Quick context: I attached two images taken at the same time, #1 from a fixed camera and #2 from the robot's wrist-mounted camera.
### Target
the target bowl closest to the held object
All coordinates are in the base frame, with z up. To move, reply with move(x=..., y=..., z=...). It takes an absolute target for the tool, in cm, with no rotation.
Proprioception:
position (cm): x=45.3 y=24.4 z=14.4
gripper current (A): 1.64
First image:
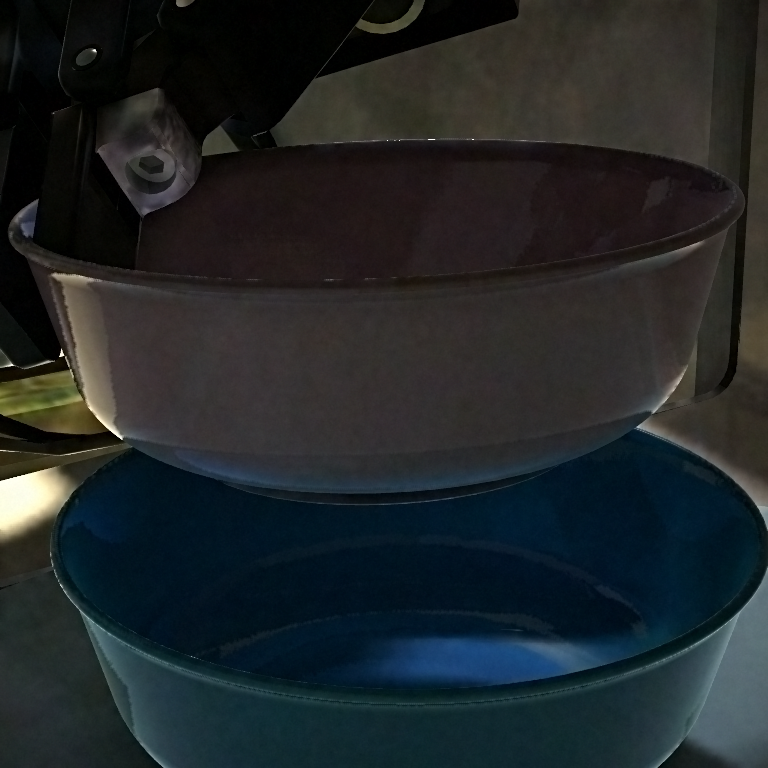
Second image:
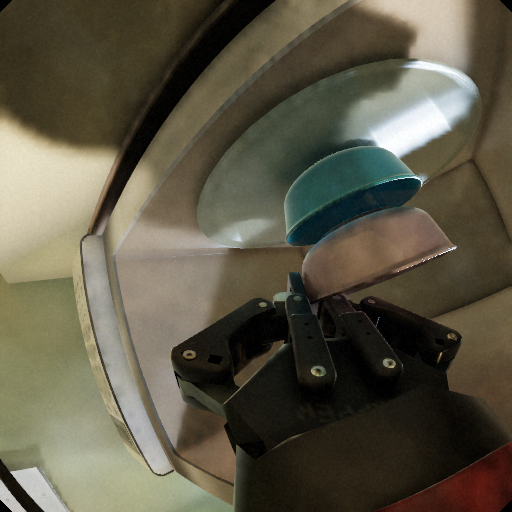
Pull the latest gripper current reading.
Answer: 1.64 A
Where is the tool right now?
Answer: x=45.3 y=24.4 z=14.4
